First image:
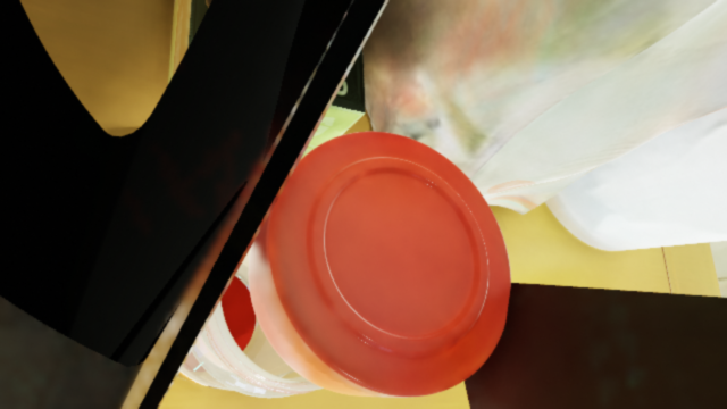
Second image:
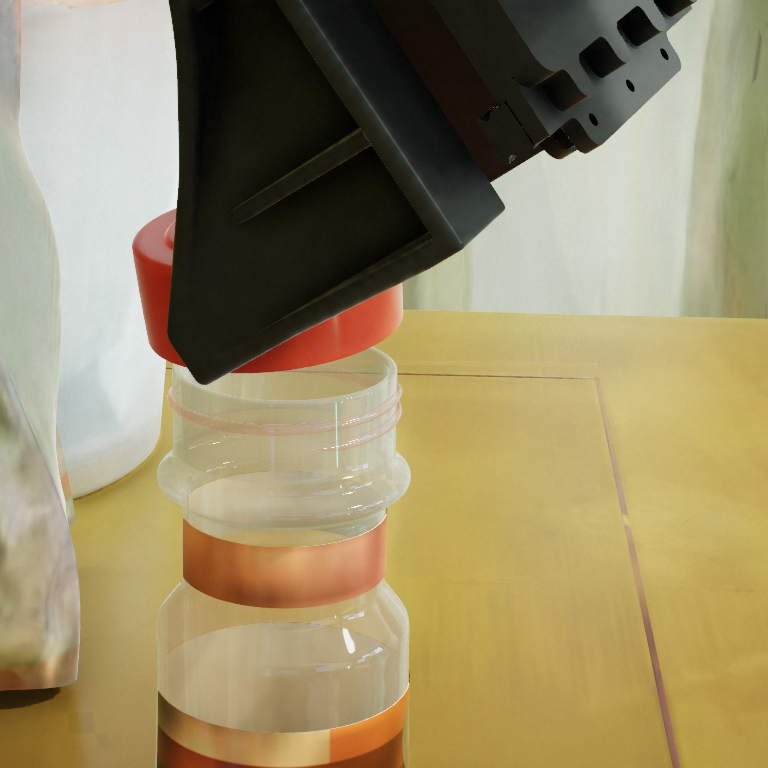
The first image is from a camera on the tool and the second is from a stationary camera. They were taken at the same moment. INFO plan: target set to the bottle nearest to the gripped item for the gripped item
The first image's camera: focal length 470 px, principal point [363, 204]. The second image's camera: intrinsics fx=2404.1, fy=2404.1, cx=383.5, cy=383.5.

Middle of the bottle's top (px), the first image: [312, 286]
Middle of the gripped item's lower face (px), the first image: [360, 275]
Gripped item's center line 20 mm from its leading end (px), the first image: [402, 250]
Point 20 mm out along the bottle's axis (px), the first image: [352, 274]
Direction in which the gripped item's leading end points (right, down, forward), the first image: [-0.42, 0.37, 0.83]
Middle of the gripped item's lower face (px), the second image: [275, 325]
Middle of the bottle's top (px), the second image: [285, 365]
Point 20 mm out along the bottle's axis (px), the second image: [285, 267]
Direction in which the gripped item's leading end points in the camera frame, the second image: [0.09, 0.92, 0.37]
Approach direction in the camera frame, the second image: [-0.02, 0.95, 0.32]
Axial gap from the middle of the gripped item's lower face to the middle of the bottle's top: 5.1 mm
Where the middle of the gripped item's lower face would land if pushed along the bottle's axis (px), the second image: [275, 350]
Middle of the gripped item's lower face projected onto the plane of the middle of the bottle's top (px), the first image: [349, 278]
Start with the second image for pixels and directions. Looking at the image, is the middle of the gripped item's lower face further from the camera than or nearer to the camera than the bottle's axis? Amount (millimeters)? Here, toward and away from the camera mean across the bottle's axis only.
Further, 9.7 mm
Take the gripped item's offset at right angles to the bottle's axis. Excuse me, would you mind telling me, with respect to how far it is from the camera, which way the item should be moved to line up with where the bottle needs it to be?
Nearer the camera
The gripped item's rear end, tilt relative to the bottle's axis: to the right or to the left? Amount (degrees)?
Left, 6 deg
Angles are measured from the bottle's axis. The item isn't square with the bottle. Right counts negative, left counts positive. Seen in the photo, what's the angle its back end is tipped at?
6°
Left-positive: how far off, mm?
1.9 mm
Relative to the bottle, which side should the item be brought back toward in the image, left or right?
Right
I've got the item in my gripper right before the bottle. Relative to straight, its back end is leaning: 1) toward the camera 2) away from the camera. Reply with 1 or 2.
1
